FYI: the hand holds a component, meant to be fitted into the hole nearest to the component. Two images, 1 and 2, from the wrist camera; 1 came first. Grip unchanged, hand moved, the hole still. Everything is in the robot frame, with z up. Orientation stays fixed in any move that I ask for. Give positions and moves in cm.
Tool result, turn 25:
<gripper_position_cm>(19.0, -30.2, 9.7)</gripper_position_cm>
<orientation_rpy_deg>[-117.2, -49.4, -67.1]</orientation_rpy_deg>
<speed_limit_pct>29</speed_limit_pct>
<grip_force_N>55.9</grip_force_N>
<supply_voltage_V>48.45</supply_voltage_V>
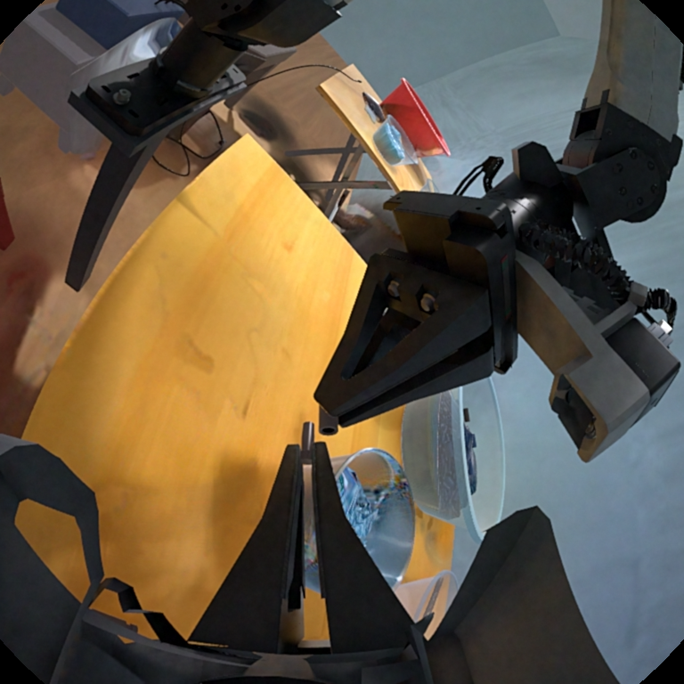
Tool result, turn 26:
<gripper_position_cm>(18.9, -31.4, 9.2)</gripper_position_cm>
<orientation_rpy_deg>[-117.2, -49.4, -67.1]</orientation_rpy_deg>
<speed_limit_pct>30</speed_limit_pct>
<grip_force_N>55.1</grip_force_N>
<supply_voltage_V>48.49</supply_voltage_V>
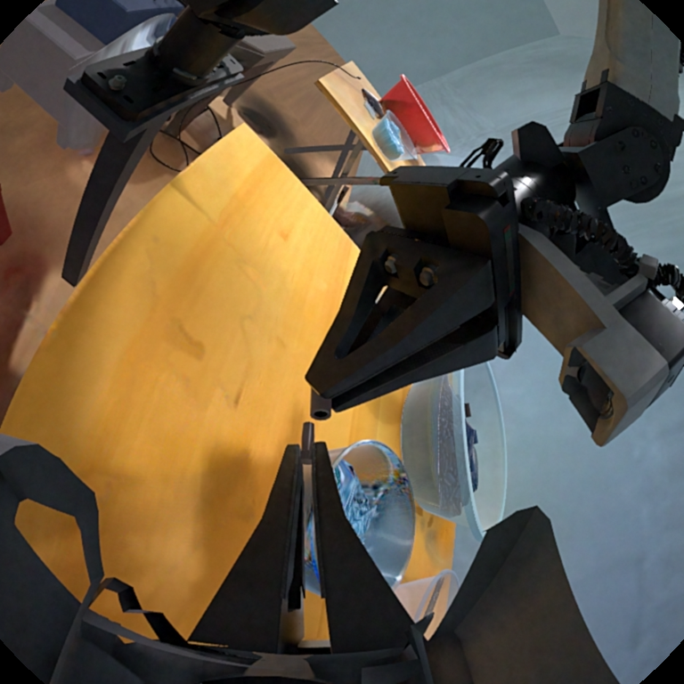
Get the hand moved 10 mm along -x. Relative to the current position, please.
(-1.0, 0.0, 0.0)
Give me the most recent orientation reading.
[-117.2, -49.4, -67.1]
